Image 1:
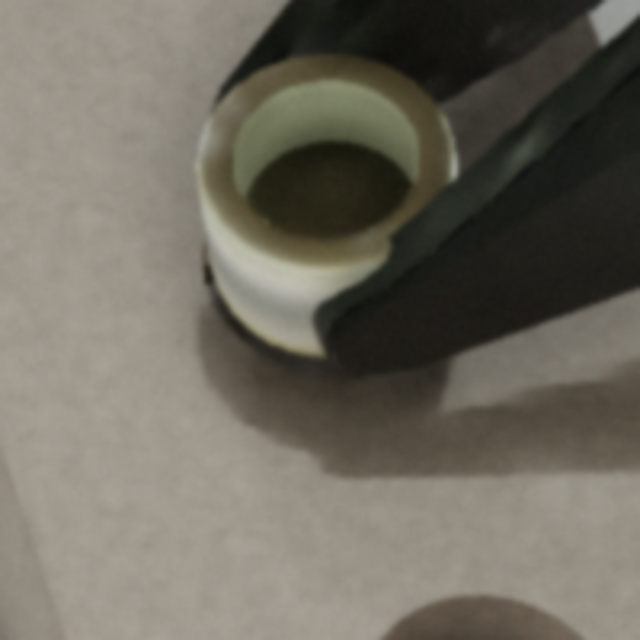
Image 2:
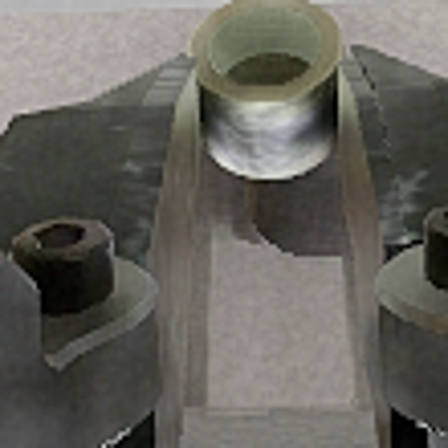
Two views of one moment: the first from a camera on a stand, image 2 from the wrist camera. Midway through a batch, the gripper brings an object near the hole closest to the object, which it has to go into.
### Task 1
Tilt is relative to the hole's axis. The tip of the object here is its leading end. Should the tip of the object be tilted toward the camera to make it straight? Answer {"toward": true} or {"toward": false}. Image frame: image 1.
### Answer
{"toward": true}

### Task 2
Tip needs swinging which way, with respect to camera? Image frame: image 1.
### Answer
Toward the camera.

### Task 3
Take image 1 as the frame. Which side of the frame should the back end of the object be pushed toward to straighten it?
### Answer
Right

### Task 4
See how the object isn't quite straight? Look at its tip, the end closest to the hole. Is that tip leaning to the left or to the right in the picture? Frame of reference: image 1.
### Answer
Right

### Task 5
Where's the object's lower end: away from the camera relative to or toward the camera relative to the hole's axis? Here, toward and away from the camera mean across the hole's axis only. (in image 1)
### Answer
toward

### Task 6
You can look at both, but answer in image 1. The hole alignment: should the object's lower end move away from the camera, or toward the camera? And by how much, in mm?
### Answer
away, 4.5 mm
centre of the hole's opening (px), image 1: [330, 268]
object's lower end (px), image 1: [336, 265]
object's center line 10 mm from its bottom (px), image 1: [327, 174]
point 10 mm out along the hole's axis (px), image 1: [355, 176]
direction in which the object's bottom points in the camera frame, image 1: [-0.02, 0.45, 0.89]
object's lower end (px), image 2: [274, 130]
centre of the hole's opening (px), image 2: [320, 185]
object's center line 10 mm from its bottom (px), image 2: [266, 57]
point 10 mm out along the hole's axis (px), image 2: [310, 132]
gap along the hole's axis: 7.1 mm
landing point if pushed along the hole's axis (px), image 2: [282, 167]
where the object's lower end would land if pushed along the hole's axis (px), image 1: [318, 329]

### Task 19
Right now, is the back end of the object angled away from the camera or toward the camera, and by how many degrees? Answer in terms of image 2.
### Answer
Away from the camera, 10.8 degrees

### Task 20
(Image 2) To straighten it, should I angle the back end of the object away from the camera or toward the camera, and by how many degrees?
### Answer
Toward the camera, 10.8 degrees
